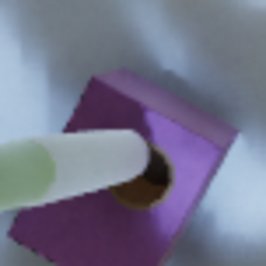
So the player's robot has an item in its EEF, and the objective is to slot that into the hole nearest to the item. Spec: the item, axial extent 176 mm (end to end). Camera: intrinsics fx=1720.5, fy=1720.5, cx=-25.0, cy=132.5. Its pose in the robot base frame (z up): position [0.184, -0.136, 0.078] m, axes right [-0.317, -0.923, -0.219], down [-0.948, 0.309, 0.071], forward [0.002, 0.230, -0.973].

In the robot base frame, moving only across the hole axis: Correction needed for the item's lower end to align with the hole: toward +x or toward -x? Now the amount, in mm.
-x, 4.0 mm

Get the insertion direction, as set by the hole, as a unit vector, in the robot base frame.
[0.00, 0.00, -1.00]

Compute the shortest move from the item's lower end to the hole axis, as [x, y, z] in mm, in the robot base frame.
[-4.0, 0.2, 0.0]

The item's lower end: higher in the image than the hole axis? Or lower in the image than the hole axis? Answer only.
higher

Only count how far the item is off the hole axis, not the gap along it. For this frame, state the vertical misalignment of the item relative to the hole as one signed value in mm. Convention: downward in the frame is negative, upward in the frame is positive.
+3.9 mm

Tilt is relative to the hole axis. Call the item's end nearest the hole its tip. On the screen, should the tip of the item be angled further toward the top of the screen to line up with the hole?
Yes

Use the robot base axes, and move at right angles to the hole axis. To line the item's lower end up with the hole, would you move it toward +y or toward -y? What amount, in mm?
+y, 0.2 mm
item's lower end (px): (125, 154)
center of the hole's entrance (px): (140, 175)
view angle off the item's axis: 11°
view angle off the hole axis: 9°

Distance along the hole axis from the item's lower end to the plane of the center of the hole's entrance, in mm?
Can't tell exactly from nearly end-on: about 0 to 22 mm. A look from the side would help.
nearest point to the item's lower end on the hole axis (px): (133, 180)
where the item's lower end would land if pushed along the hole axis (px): (133, 149)
